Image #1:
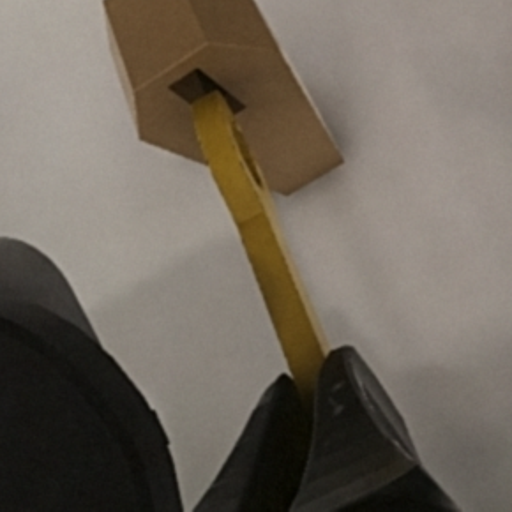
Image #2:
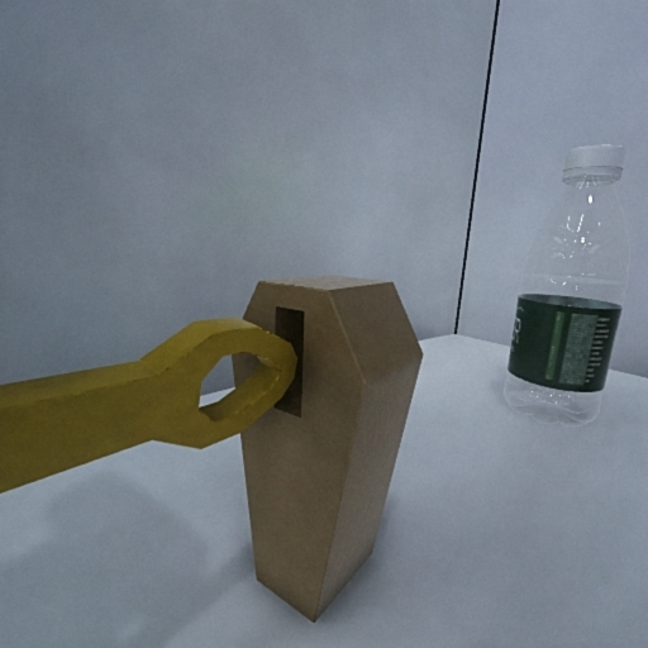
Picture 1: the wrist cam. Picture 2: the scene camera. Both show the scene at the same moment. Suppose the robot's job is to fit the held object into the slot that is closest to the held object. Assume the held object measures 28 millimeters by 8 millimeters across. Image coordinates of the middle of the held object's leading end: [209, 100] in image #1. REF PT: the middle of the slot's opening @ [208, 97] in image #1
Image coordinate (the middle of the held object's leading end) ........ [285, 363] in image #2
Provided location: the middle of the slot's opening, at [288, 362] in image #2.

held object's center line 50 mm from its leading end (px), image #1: [273, 262]
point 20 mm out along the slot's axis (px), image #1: [233, 156]
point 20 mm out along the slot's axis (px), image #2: [232, 380]
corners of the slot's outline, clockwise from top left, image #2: [275, 306], [304, 311], [301, 418], [274, 407]
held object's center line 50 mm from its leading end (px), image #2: [96, 413]
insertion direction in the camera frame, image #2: [0.60, -0.14, 0.79]
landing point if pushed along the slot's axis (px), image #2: [287, 362]
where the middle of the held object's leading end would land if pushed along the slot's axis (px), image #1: [208, 98]
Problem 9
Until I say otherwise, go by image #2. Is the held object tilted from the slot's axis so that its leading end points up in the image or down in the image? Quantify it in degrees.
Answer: down, 3 degrees
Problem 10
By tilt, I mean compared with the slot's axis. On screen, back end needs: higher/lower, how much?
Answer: Lower, 3°
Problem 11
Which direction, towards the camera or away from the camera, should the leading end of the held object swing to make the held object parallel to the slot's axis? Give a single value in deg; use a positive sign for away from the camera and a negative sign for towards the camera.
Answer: -1
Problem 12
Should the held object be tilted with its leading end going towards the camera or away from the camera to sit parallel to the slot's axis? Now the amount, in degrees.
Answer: towards, 1 degree
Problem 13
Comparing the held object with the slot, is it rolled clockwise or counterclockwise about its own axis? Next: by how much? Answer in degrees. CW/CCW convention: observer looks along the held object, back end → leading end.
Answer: clockwise, 9 degrees
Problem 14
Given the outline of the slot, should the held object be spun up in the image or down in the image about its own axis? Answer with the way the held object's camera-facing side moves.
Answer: up
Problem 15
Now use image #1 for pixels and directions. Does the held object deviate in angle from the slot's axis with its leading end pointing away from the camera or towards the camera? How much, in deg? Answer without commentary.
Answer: away, 3 degrees
